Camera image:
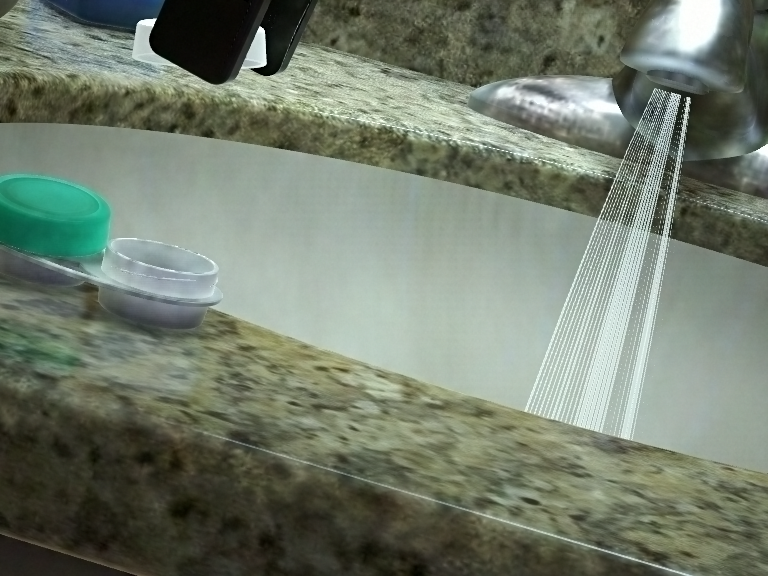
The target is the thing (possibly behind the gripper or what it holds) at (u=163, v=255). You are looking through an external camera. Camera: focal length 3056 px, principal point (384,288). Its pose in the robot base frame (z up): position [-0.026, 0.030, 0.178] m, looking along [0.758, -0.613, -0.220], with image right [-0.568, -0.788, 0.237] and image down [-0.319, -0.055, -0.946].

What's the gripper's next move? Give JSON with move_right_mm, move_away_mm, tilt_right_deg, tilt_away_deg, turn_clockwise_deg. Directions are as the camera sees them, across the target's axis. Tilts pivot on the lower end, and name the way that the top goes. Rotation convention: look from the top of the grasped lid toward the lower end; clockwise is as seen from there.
{"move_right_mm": 2.1, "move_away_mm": -16.9, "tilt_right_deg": 10, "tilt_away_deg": -4, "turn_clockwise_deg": 0}

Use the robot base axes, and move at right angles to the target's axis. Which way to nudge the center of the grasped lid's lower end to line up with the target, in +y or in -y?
+y

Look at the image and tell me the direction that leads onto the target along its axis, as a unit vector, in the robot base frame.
[0.00, 0.00, -1.00]

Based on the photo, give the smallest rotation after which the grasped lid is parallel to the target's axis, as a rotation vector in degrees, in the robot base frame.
[6, -9, 0]

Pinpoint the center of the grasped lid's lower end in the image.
(199,61)

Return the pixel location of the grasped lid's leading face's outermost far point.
(201,55)

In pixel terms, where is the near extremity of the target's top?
(160,268)

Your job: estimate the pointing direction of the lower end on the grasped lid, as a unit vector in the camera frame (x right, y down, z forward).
[-0.06, 0.98, 0.17]

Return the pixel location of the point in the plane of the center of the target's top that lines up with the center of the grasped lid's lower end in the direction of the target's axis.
(158,238)

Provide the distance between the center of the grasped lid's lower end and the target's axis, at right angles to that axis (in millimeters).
17
